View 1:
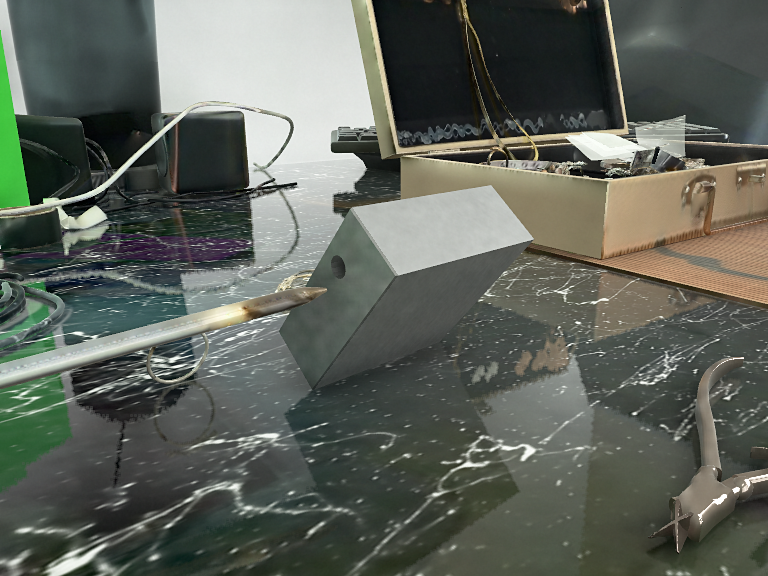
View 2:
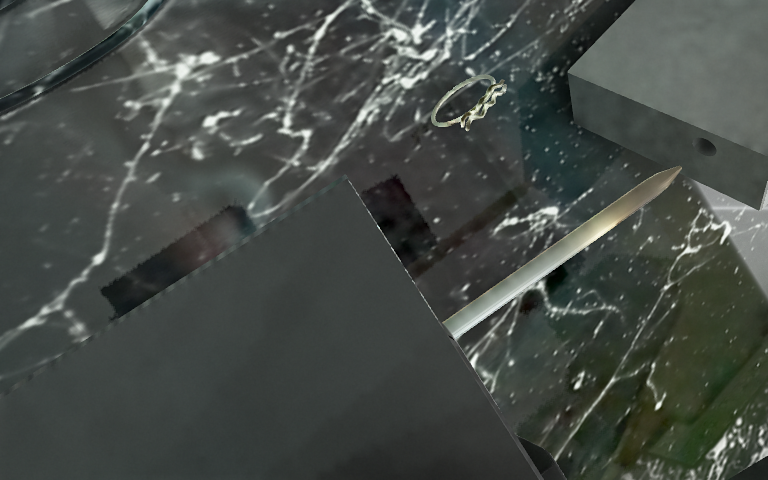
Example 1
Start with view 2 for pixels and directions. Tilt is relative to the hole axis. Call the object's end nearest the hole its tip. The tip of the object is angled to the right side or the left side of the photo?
It is angled to the right side.
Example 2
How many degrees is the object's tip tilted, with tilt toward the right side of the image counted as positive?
12°
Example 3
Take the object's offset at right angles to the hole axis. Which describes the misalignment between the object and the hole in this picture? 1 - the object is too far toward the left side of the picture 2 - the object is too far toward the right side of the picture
1
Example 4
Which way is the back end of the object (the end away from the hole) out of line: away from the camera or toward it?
Toward it
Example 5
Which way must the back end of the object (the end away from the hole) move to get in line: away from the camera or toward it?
Away from the camera
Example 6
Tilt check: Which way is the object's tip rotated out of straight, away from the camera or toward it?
The tip is rotated 2° away from the camera.
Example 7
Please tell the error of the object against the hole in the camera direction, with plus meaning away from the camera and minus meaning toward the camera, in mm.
+5 mm
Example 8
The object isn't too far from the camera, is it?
Yes, it is.
